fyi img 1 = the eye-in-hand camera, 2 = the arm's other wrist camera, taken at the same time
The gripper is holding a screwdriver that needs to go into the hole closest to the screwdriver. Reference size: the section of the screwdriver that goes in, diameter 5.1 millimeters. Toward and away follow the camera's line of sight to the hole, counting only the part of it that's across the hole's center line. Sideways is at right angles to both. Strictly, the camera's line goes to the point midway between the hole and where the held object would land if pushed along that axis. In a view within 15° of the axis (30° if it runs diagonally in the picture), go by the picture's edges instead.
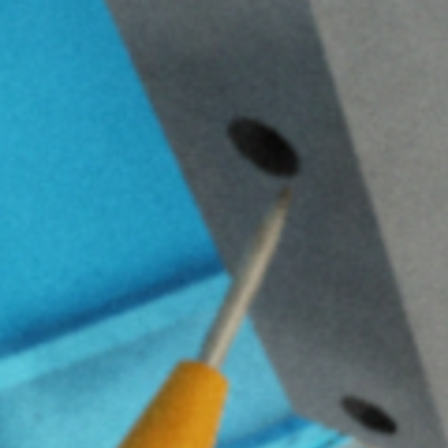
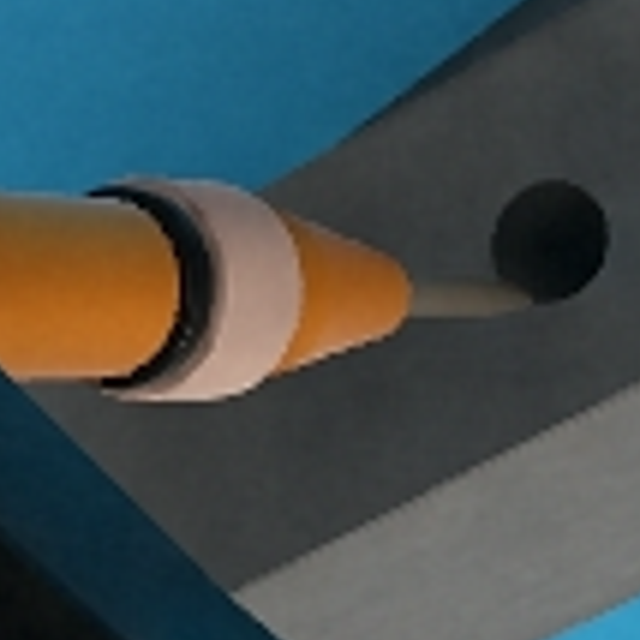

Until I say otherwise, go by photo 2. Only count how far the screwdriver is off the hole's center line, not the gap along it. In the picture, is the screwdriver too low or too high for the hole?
It's too low in the picture.

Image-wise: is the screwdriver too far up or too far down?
Too far down

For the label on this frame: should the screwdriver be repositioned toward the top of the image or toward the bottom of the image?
Top

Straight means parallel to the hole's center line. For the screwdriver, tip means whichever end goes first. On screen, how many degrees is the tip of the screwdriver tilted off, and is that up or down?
10°, up
